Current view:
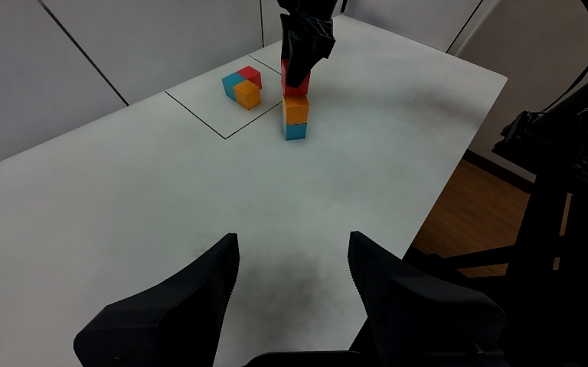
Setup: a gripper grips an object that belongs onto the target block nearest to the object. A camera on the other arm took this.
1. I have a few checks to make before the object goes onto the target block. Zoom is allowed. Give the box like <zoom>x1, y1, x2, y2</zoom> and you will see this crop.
<zoom>240, 30, 340, 130</zoom>
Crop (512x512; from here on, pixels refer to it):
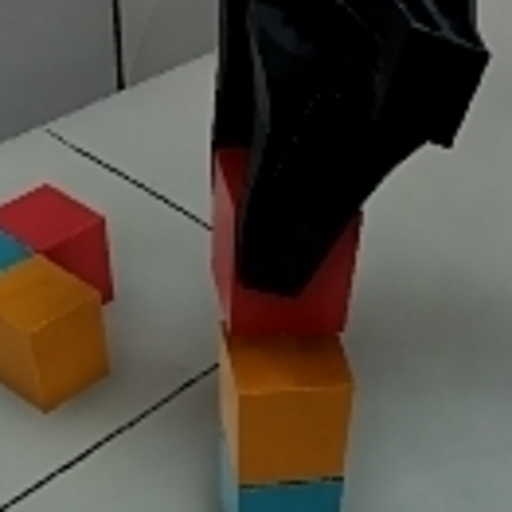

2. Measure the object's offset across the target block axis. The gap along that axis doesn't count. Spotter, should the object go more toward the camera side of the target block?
Yes

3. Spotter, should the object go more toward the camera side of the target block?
Yes

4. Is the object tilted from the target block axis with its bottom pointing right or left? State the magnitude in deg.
2° left

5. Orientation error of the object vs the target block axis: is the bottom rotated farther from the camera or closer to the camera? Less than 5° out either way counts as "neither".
neither

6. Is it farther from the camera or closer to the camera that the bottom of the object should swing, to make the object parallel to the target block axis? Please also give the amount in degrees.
2° farther
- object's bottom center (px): (276, 300)
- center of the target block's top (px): (285, 350)
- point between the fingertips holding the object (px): (248, 249)
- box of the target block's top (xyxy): [218, 310, 356, 393]
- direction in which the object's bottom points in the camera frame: [-0.09, 0.52, 0.85]
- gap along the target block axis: 3.6 mm
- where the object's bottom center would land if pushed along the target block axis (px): (276, 310)
